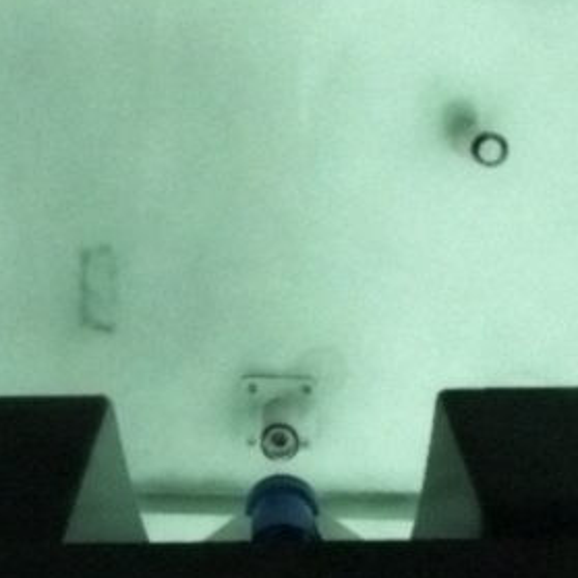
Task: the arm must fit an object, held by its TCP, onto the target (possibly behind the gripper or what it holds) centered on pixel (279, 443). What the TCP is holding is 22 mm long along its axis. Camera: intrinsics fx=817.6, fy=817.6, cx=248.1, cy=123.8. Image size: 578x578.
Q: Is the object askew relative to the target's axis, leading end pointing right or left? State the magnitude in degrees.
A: right, 1°
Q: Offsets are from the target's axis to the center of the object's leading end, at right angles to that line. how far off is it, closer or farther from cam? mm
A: farther, 4.0 mm
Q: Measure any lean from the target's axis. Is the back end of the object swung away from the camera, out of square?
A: Yes
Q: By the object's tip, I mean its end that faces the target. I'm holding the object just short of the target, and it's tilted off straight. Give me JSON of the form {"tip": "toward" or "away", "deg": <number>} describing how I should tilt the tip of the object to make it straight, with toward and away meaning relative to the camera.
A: {"tip": "away", "deg": 5}
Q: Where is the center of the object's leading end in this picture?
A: (282,507)
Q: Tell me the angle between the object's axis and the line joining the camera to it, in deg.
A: 34°
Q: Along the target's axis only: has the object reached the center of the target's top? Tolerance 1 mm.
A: no
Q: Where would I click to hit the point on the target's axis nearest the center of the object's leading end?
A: (281,486)
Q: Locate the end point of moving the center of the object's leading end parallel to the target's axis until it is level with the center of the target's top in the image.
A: (280,462)
